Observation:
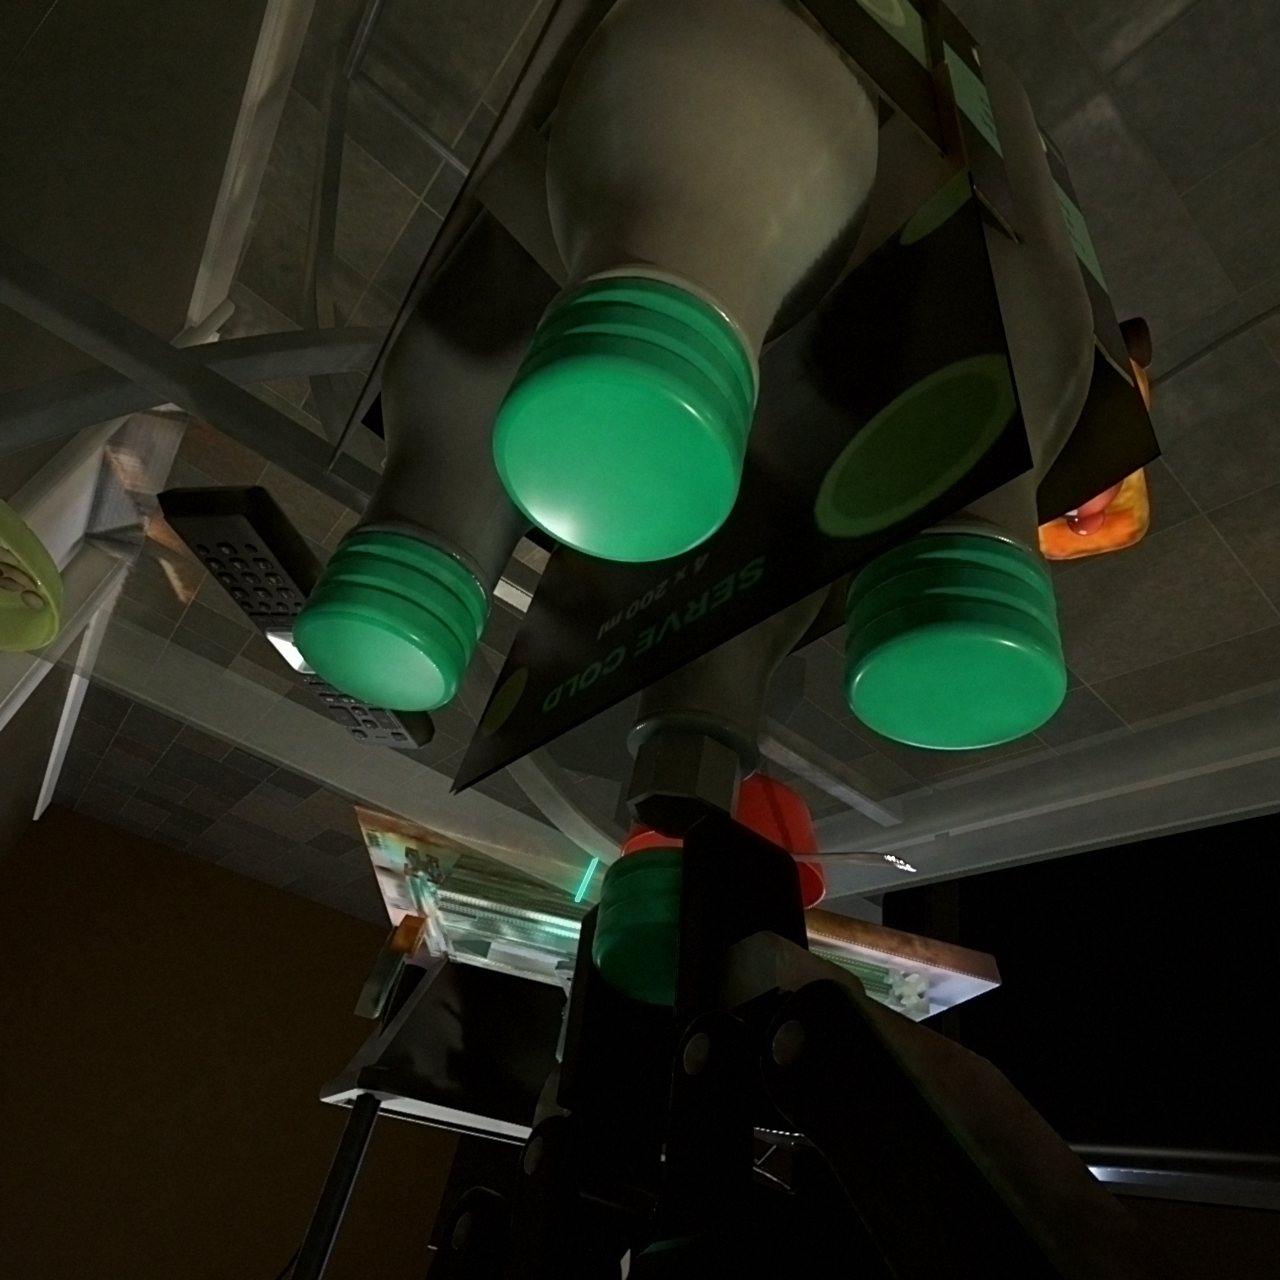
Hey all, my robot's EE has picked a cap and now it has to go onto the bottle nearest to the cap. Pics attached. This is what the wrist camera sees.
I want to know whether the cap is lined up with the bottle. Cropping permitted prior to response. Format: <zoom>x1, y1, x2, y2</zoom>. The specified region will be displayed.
<zoom>510, 760, 840, 1090</zoom>
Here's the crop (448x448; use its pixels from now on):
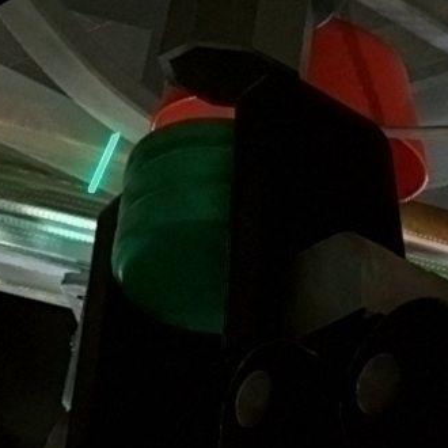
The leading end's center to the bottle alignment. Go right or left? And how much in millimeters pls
Left, 0.9 mm
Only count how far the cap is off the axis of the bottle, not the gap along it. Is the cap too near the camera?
No
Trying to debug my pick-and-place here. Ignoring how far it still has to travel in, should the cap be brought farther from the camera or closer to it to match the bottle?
Closer
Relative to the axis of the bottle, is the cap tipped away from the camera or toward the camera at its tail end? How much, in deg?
Toward, 16.7°
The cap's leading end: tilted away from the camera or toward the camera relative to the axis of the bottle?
Away
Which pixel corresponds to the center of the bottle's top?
(230,77)
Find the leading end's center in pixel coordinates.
(219,176)
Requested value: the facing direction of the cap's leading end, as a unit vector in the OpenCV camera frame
[0.09, -0.58, 0.81]
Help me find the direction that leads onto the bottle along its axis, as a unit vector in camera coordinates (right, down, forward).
[0.19, -0.77, 0.60]
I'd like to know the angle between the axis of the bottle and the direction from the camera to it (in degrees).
64.9°
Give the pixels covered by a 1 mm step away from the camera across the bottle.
3.3
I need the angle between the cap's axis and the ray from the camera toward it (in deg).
53.4°
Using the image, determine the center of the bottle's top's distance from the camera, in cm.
14.5 cm
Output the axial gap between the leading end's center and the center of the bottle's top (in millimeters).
10.0 mm
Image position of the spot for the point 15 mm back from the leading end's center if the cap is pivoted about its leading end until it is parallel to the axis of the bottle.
(199,292)
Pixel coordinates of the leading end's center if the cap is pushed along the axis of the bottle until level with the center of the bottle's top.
(231,107)
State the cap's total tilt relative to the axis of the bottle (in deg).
17.3°
